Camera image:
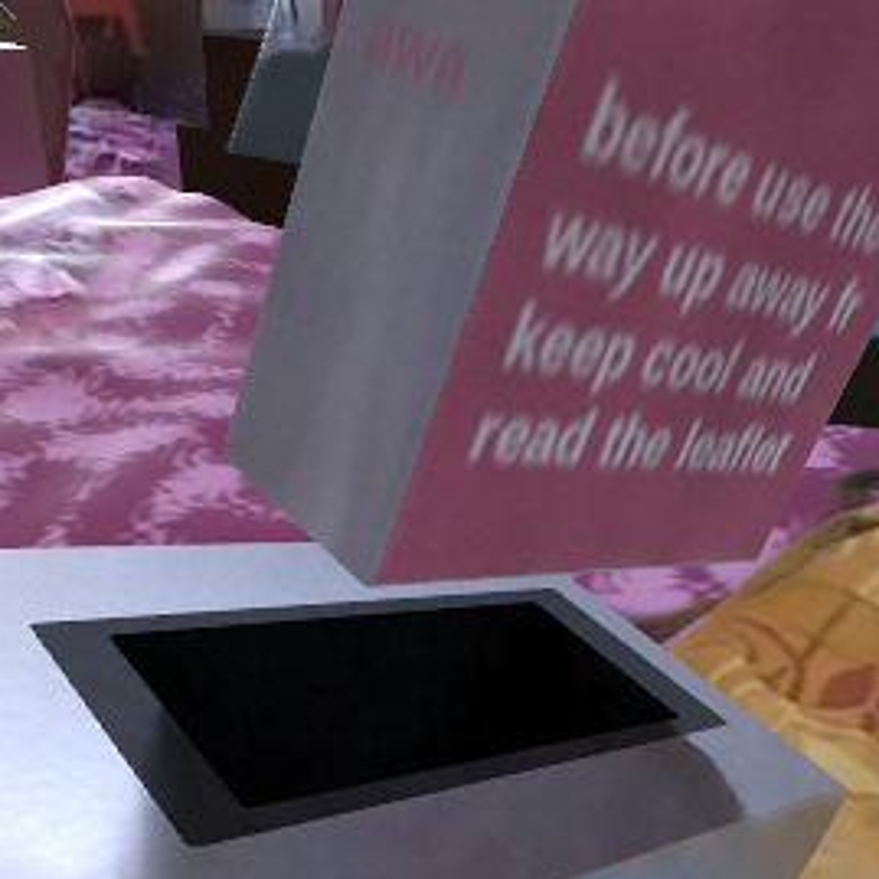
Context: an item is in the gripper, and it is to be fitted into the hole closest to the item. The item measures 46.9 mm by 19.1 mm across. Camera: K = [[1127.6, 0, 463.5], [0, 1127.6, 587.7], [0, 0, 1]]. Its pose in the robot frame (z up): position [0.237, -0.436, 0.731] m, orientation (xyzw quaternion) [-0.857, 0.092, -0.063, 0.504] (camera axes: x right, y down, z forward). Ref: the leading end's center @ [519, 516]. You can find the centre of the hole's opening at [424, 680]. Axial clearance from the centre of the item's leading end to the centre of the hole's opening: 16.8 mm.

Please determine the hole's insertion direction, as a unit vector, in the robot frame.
[-0.32, 0.00, -0.95]
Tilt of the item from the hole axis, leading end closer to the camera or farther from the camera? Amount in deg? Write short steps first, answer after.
If it were straight, the item would be seen about 71° from end-on
It's seen about 71° from end-on
Its rear end leans 71 - 71 = 0°
Final answer: 0 deg
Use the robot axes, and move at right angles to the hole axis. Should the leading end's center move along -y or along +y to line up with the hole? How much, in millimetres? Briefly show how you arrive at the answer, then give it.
Move right ≈ -2.5 mm, along [0.87, -0.39, -0.29]
Move farther from the camera ≈ -1.6 mm, along [0.37, 0.92, -0.12]
y: -2.5 × -0.39 + -1.6 × 0.92 = -0.5 mm
Final answer: -y, 0.5 mm
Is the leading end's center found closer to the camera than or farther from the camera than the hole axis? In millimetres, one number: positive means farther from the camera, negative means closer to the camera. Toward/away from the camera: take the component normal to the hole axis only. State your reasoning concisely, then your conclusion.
Leading end at [519, 516], hole at [424, 680]
Gap along the axis ≈ 16.8 mm
Pushed straight in, it lands at [453, 682]
Its miss has a component of 8.4 px farther from the camera
Scale that way ≈ 5.36 px/mm
Offset = 8.4 / 5.36 = 1.6 mm
Final answer: 1.6
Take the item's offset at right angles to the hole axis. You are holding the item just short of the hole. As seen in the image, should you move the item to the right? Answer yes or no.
No
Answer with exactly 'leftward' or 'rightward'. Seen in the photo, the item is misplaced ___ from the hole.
rightward
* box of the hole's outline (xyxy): [106, 601, 681, 809]
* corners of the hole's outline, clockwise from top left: [106, 634], [534, 601], [681, 717], [244, 809]
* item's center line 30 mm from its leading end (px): [664, 151]
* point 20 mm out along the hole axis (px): [502, 475]
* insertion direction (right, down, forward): [-0.33, 0.86, 0.39]
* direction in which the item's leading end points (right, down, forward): [-0.33, 0.85, 0.40]
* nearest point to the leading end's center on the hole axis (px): [488, 511]
